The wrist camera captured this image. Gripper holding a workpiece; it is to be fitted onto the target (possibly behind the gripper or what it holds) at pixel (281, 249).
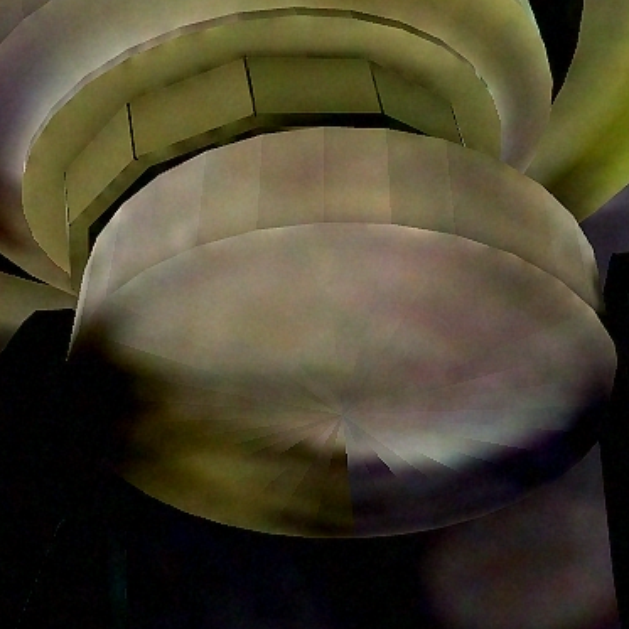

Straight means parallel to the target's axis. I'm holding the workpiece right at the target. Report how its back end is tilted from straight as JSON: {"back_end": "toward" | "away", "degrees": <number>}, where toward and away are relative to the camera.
{"back_end": "toward", "degrees": 12}
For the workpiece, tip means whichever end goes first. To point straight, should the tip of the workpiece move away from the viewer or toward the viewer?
toward
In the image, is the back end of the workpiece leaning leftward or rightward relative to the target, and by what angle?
Leftward, 9°
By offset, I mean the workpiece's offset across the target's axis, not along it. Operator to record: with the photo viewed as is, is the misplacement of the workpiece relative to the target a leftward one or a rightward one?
Rightward
